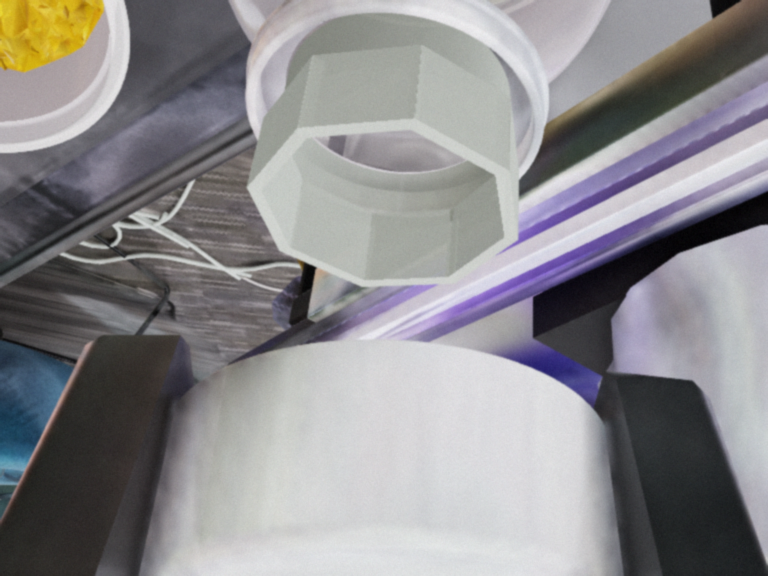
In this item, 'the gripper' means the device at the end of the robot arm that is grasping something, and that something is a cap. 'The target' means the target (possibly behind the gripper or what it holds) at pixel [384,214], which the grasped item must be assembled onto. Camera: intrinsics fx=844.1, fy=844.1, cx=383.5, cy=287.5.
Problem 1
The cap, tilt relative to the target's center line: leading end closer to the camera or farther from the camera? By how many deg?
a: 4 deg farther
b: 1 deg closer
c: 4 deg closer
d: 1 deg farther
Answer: a
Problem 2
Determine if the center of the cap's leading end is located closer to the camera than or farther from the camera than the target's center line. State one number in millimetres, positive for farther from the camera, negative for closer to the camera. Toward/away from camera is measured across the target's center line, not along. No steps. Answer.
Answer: -7.0
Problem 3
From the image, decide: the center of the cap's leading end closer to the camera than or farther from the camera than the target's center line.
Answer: Closer
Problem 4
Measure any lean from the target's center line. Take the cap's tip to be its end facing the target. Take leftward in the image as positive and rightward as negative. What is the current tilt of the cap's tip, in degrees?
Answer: 4°
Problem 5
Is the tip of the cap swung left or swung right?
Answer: It's swung left.
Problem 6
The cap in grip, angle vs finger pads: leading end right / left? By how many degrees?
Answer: Left, 1 deg
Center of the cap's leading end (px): (387, 458)
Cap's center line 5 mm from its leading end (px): (385, 518)
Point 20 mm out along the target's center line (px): (363, 383)
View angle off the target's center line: 52 deg
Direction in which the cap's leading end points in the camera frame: [0.03, -0.80, 0.60]
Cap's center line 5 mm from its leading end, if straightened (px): (380, 520)
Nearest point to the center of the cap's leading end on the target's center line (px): (350, 484)
